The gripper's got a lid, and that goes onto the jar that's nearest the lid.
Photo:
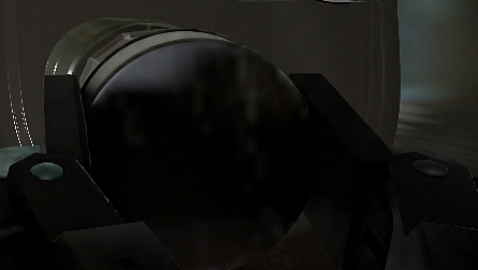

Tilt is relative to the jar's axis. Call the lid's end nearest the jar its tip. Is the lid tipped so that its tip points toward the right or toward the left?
Its tip points toward the right.
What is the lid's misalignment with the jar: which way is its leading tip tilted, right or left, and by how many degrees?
Right, 3 degrees
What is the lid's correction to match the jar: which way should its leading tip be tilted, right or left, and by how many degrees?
Left, 3 degrees
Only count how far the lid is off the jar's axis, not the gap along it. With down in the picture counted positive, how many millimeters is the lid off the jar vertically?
2 mm
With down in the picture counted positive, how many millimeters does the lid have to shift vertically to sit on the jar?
-2 mm
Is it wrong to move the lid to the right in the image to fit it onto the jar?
No
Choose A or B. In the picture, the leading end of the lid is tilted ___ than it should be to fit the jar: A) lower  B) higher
B
